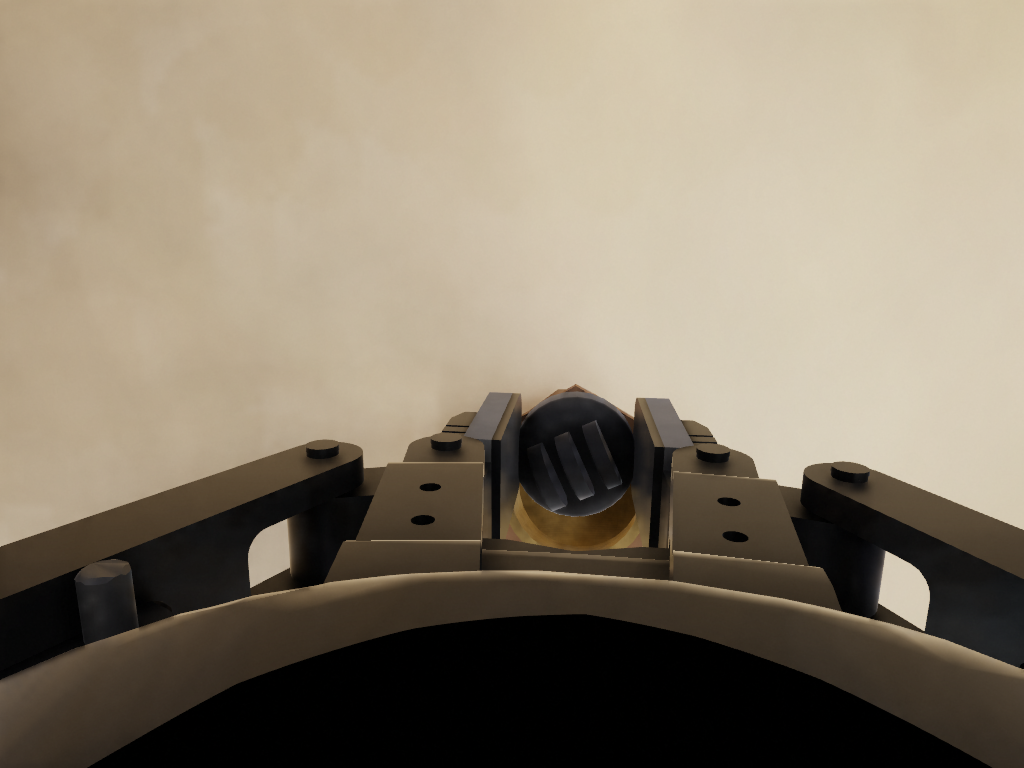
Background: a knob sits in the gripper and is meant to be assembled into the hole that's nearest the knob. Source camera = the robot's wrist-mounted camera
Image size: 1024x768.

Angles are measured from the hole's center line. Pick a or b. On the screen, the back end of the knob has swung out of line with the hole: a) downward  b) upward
a
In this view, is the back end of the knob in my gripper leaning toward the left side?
No
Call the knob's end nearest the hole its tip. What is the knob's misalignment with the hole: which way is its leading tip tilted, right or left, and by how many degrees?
Left, 5 degrees
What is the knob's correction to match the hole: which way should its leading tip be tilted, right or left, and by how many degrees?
Right, 5 degrees
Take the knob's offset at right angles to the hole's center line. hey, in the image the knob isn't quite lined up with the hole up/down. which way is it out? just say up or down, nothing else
up
